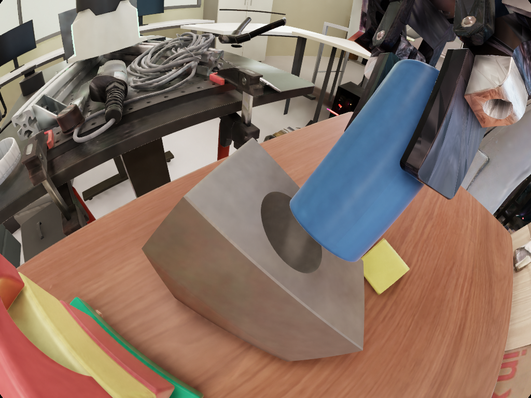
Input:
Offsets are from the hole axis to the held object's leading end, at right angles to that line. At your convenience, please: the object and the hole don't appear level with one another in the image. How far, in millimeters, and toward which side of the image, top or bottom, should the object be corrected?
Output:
Toward the top, 5.0 mm
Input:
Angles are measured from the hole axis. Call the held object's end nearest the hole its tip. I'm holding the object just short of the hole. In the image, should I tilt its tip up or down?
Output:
Up
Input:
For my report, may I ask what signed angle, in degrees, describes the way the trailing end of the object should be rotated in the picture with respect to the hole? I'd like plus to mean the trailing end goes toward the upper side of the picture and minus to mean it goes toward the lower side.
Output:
-19°
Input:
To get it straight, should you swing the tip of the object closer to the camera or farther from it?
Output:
farther
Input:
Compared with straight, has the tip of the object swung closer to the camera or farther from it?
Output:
closer
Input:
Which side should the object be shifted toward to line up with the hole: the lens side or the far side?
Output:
the far side
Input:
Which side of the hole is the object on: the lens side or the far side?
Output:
the lens side
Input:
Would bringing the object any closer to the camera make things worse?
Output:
Yes
